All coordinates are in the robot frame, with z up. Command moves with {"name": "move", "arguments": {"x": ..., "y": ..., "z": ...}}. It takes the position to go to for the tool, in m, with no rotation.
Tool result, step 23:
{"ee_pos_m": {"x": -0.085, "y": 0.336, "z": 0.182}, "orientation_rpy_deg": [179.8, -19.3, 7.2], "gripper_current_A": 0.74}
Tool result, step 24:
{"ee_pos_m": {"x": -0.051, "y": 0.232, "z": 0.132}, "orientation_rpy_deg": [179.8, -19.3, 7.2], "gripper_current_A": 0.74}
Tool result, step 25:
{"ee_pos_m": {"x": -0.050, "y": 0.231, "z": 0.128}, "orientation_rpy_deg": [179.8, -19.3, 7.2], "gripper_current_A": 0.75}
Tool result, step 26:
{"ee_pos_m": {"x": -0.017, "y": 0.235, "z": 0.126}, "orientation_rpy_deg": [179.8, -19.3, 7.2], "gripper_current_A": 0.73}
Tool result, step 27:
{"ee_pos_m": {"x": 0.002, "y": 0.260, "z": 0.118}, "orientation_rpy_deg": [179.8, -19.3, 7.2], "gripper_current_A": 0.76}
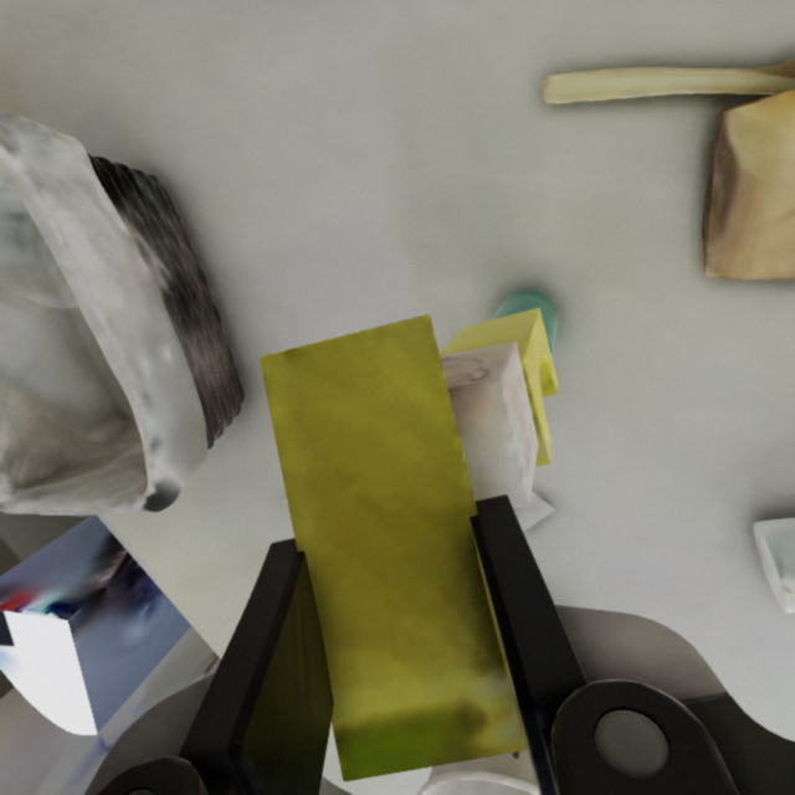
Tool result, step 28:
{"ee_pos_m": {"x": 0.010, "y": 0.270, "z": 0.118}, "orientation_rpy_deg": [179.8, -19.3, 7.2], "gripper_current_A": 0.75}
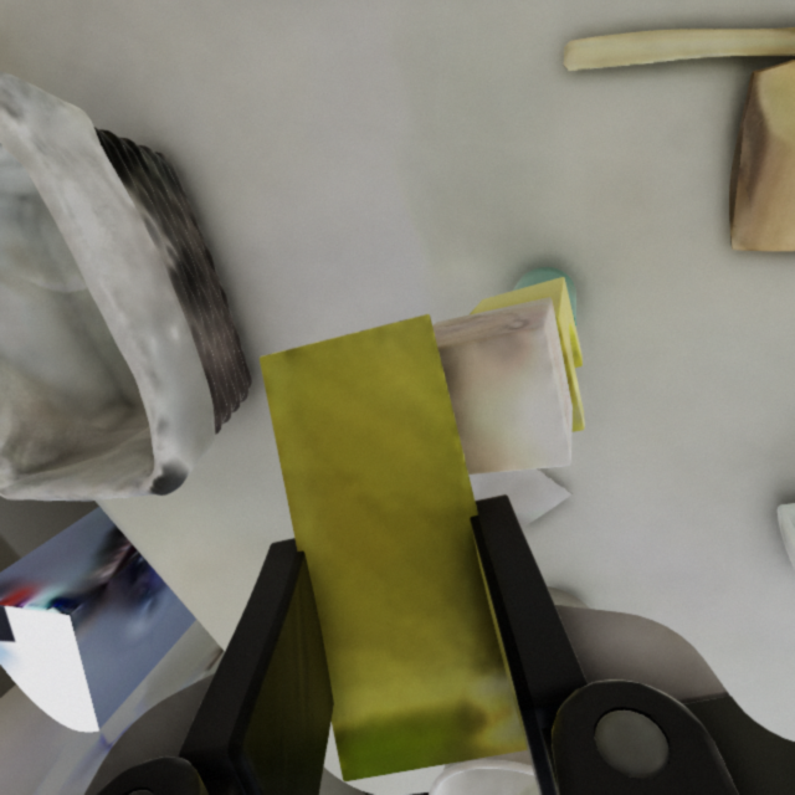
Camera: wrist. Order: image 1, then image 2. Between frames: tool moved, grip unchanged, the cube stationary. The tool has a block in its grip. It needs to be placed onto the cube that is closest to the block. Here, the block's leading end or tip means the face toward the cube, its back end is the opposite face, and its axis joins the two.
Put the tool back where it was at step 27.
{"name": "move", "arguments": {"x": 0.002, "y": 0.260, "z": 0.118}}
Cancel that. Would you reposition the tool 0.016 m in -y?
{"name": "move", "arguments": {"x": 0.010, "y": 0.254, "z": 0.118}}
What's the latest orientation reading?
[179.8, -19.3, 7.2]
